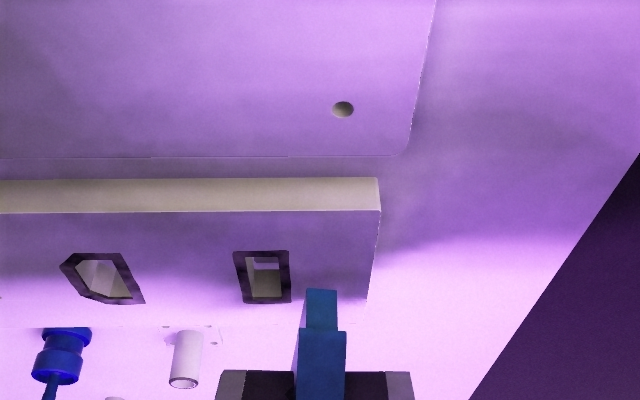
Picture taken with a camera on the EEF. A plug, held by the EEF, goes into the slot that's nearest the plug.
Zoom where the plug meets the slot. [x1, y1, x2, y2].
[220, 160, 460, 400]
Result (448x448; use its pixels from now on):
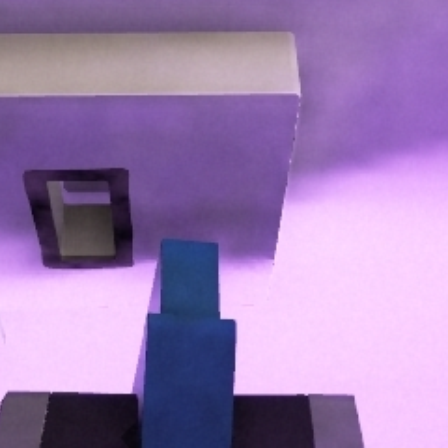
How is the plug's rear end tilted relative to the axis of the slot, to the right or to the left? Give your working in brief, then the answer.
Leading end at (179, 288)
10 mm back along its center line: (178, 364)
If it were straight, that would be at (180, 369)
The difference has a component of 2.5 px to the left
At about 8.93 px/mm, that's 2.5 / 8.93 = 0.3 mm
Its rear end leans asin(0.3 / 10) = 2° that way, so its leading end points to the right
Answer: left
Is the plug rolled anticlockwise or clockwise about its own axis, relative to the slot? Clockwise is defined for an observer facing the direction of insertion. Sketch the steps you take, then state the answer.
Across its leading end, its midline runs from (152, 286) to (205, 290)
Matched to the slot, that would run from (152, 288) to (205, 288)
So it's rolled about 8° clockwise
Answer: clockwise
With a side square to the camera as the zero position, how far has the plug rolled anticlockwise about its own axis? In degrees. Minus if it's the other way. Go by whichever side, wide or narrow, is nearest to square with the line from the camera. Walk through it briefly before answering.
Across its leading end, its midline runs from (152, 286) to (205, 290)
Square to the camera, that would run from (152, 288) to (205, 288)
So it's rolled about 7° clockwise
Answer: -7
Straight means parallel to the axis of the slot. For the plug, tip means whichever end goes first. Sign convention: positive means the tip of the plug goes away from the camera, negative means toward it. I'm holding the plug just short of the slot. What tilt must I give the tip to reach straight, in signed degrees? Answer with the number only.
-8
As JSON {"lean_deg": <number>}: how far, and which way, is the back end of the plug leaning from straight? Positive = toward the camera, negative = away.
{"lean_deg": 8}
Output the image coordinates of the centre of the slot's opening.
(82, 223)
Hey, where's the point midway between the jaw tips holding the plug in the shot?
(180, 427)
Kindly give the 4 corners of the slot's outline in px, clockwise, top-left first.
(44, 181), (108, 180), (116, 260), (59, 260)
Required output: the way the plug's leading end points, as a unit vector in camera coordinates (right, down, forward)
[0.00, -0.69, 0.73]
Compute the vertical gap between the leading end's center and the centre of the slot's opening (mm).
8.9
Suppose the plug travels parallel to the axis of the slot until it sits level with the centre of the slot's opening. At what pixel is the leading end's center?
(178, 222)
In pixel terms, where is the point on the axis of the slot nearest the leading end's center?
(79, 288)
